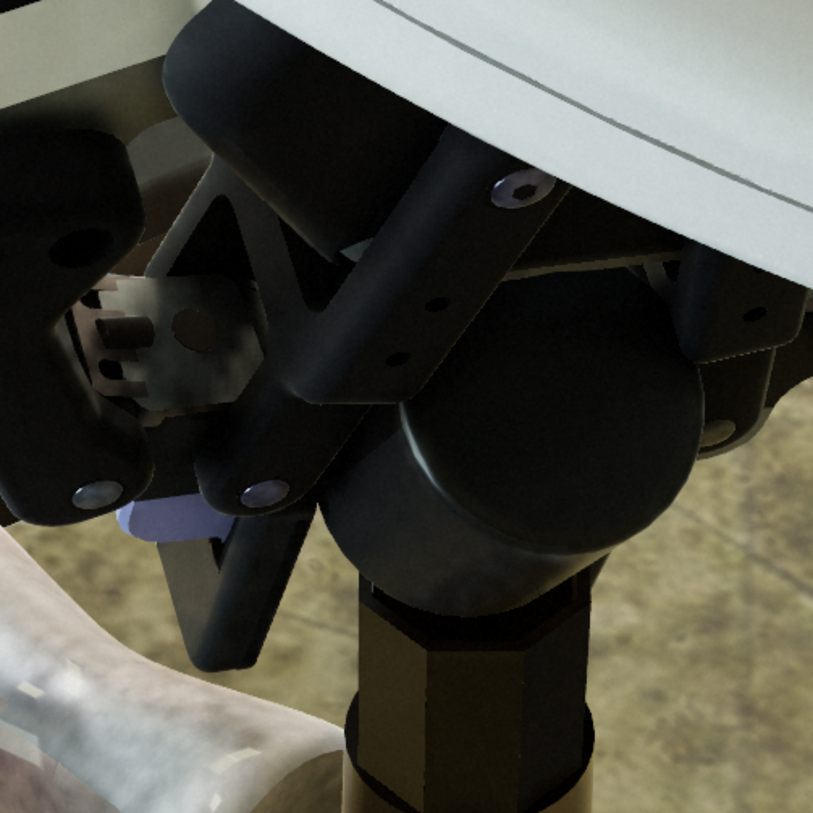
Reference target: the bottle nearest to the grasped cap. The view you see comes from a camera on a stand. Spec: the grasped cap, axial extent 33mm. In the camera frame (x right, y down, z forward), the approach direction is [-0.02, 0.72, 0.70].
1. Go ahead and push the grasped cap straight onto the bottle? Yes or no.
No. Swing the grasped cap's upper end 17° left and 31° farther from the camera, pivoting on its leading end. Move the grasped cap 2.5 mm right and 2.9 mm closer to the camera. Then slide it straight on.
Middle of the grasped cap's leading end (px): (453,471)
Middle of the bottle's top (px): (474,566)
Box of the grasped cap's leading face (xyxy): [307, 327, 595, 618]
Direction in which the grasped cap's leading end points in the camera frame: [-0.30, 0.23, 0.93]
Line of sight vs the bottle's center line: 45°
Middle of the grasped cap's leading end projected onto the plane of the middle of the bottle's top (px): (451,546)
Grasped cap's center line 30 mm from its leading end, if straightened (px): (458,248)
